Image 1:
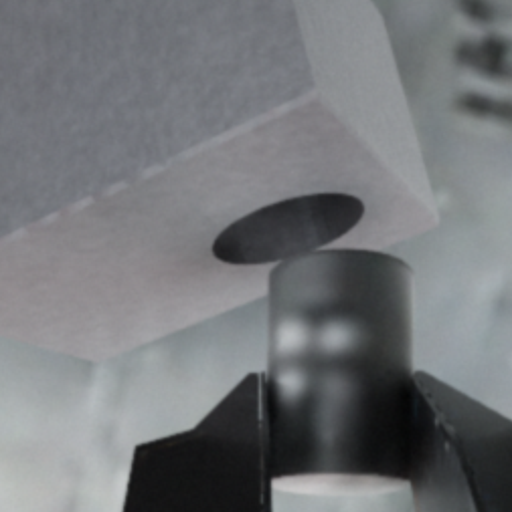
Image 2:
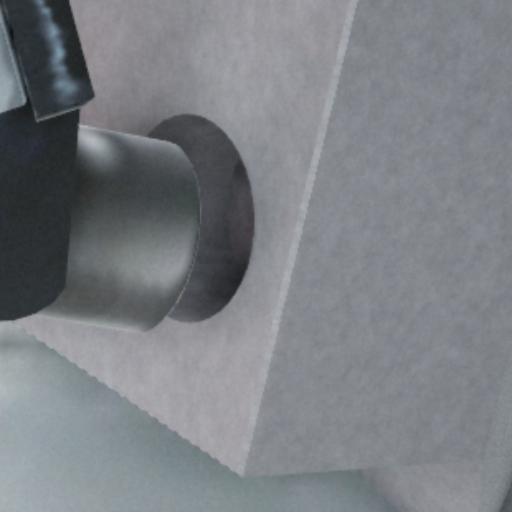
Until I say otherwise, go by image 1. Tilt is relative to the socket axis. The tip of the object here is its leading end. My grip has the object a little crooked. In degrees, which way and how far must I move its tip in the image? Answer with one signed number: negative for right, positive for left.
15°
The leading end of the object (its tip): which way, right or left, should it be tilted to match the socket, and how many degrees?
Left, 15°
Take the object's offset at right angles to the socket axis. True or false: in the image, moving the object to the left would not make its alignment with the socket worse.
True
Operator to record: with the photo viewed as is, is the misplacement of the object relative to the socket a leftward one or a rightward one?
Rightward
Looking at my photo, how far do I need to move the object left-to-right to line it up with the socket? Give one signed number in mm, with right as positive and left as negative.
-4.7 mm
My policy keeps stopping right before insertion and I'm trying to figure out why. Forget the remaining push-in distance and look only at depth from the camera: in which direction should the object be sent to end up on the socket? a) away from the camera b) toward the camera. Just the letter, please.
a
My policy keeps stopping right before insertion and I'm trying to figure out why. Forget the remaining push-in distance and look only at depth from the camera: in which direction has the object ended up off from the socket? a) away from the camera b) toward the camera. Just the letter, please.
b
